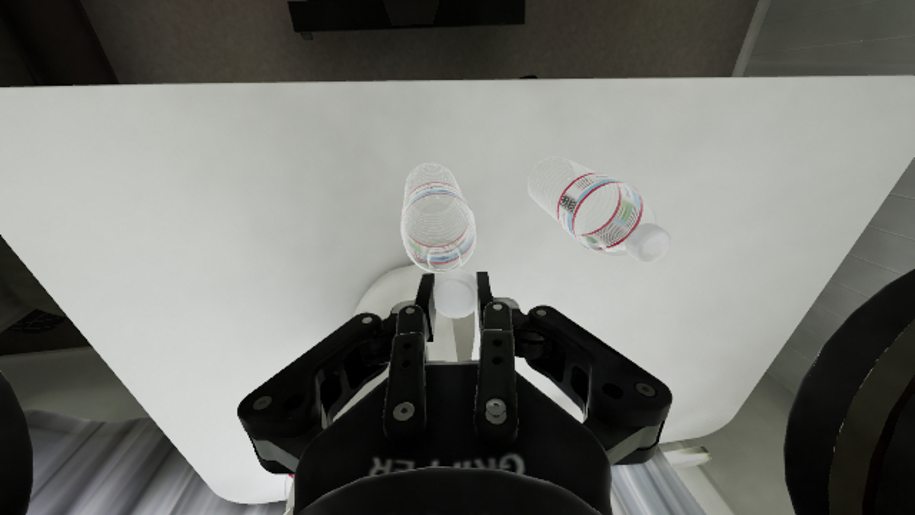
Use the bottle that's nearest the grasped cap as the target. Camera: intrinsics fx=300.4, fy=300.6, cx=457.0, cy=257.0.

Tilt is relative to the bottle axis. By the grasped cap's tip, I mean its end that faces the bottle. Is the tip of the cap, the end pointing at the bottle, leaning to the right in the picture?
Yes
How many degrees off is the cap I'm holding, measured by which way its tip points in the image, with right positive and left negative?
6°
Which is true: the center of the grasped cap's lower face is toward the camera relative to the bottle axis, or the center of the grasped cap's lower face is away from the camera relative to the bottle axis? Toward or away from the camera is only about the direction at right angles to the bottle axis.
away
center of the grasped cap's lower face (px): (455, 289)
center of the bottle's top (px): (445, 264)
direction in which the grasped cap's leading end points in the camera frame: [0.00, -0.42, 0.91]
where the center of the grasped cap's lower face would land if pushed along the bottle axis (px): (450, 267)
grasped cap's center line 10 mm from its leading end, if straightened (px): (457, 299)
